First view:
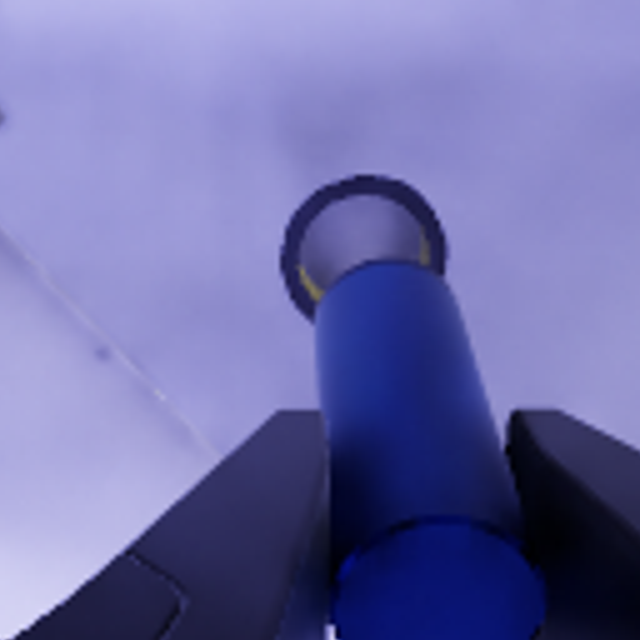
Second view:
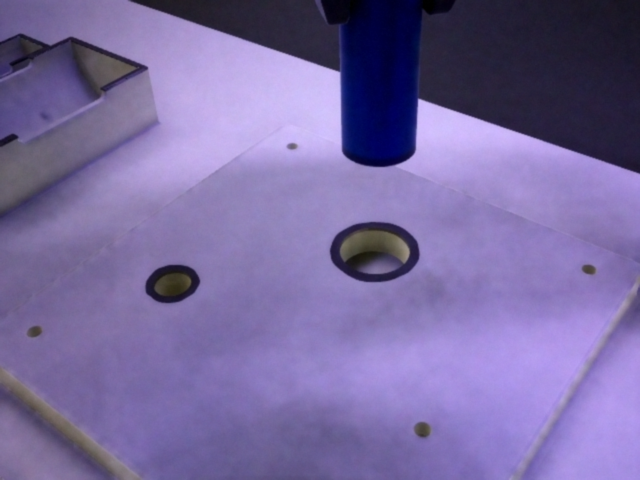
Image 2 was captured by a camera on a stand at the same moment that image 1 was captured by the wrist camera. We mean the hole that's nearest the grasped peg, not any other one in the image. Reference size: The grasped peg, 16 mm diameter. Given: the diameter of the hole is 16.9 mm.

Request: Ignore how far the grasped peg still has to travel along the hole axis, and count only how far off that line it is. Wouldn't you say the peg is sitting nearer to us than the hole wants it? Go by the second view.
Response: Yes
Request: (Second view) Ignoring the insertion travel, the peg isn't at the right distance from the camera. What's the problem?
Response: It's too close to the camera.
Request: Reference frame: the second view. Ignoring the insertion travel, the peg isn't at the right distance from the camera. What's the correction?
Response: Move it farther from the camera.
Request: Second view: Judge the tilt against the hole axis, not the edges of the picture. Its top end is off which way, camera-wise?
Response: Away from the camera.
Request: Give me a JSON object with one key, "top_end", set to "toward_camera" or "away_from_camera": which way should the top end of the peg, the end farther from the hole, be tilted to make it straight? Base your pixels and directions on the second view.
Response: {"top_end": "toward_camera"}
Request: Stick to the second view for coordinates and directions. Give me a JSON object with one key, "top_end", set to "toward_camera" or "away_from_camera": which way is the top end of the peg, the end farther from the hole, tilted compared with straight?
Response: {"top_end": "away_from_camera"}
